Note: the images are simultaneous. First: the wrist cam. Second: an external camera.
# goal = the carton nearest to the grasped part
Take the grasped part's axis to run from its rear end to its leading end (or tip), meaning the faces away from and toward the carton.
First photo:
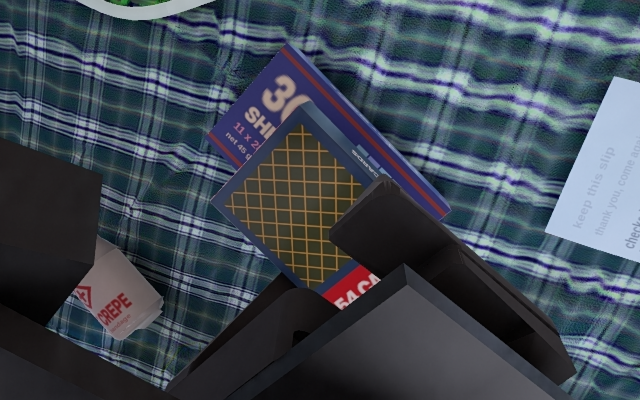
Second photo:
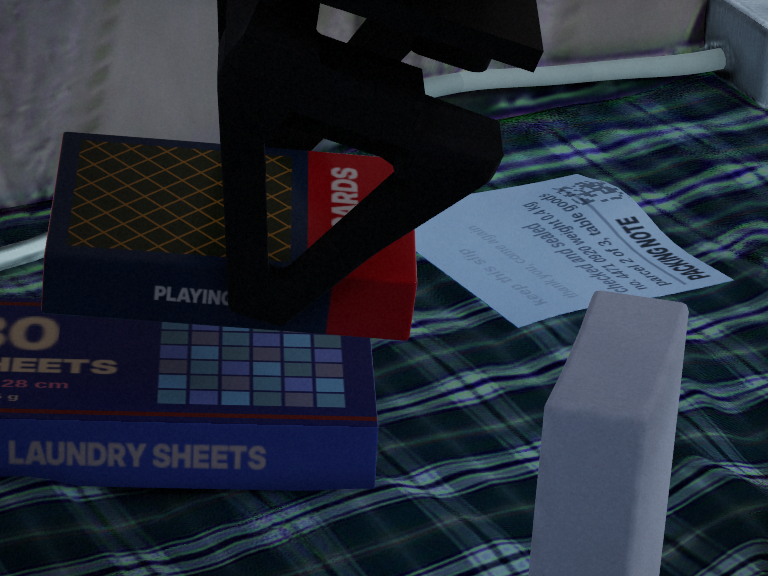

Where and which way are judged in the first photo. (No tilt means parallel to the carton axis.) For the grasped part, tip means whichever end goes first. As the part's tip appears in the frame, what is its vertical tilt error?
Tip tilted up
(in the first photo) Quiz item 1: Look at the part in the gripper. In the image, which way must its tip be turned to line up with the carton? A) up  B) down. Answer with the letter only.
B
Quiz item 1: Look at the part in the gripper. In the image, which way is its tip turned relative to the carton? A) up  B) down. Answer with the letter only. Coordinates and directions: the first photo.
A
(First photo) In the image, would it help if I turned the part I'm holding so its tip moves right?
No
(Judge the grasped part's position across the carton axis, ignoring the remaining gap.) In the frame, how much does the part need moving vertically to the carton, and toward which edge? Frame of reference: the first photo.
15.5 mm, toward the top edge
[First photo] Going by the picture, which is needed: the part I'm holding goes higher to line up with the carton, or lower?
higher
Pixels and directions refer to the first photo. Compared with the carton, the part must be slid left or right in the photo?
Left
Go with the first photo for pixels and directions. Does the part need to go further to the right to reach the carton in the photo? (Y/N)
N
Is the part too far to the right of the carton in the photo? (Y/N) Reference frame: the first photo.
Y
